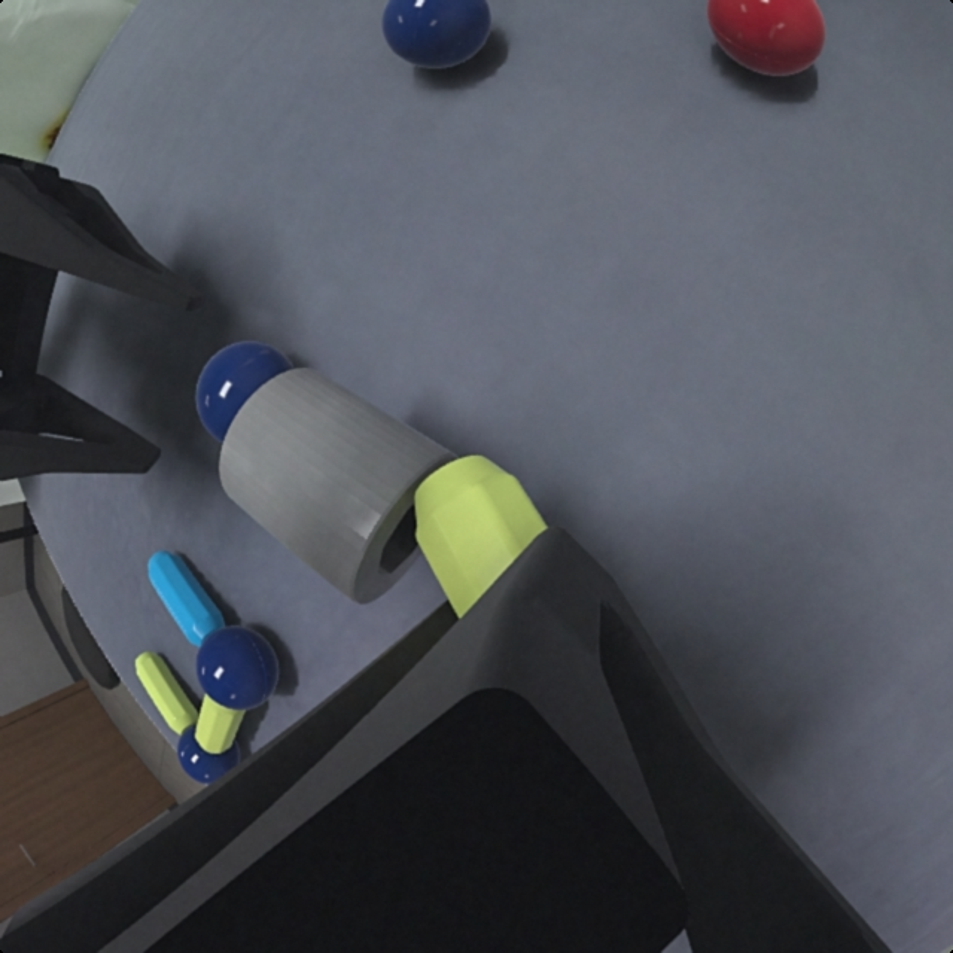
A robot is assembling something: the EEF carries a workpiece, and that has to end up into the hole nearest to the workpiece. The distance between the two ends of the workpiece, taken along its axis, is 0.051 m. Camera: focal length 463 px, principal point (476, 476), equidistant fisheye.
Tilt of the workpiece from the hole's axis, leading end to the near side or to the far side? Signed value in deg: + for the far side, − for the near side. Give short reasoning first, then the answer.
If it were straight, the workpiece would be seen about 74° from end-on
It's seen about 68° from end-on
Its tail end leans 74 - 68 = 6° to the near side, so its leading end points to the far side
Answer: 6
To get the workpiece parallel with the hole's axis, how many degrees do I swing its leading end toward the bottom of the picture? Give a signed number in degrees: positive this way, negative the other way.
26
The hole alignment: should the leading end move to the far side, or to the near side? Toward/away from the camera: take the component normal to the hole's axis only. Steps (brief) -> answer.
Leading end at (450, 479), hole at (410, 532)
Gap along the axis ≈ 3.9 mm
Pushed straight in, it lands at (432, 467)
Its miss has a component of 18.0 px to the near side
Scale that way ≈ 1.65 px/mm
Offset = 18.0 / 1.65 = 10.9 mm
Answer: Far side
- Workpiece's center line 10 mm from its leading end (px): (480, 530)
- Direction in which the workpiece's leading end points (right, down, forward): [-0.48, -0.80, 0.36]
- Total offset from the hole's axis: 16.0 mm
